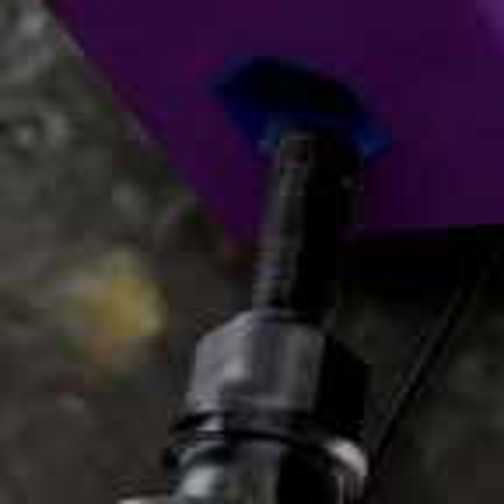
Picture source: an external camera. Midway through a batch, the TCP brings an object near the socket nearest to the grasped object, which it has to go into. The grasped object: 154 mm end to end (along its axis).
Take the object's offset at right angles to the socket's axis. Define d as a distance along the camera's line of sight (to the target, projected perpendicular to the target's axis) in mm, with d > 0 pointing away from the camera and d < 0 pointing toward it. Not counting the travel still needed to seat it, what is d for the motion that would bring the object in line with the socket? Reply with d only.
0.9
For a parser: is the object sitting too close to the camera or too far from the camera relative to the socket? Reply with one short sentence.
It is too close to the camera.
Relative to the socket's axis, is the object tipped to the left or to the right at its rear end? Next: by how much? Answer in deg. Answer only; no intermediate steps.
right, 13 degrees
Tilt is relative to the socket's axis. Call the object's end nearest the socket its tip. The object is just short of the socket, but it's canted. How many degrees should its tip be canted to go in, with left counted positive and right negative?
-13°
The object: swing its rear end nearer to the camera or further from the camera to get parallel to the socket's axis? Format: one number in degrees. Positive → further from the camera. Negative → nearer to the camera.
-6
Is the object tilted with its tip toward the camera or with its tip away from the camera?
It's tilted 6° with its tip toward the camera.
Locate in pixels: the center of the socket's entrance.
[300, 117]
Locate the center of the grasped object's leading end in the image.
[319, 142]
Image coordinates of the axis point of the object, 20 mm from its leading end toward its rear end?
[282, 357]
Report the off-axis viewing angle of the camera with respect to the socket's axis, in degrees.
56 degrees
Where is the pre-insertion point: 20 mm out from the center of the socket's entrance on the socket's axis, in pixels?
[213, 300]
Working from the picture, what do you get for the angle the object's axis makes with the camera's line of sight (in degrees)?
62 degrees
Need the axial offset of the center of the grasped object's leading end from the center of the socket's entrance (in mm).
2.1 mm
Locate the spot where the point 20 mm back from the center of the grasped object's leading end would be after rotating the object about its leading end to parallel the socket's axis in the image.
[232, 328]
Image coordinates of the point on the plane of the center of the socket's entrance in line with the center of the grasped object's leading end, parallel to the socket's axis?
[328, 123]
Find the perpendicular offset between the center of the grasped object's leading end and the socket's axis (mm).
2.5 mm
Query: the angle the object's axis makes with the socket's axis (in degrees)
15 degrees
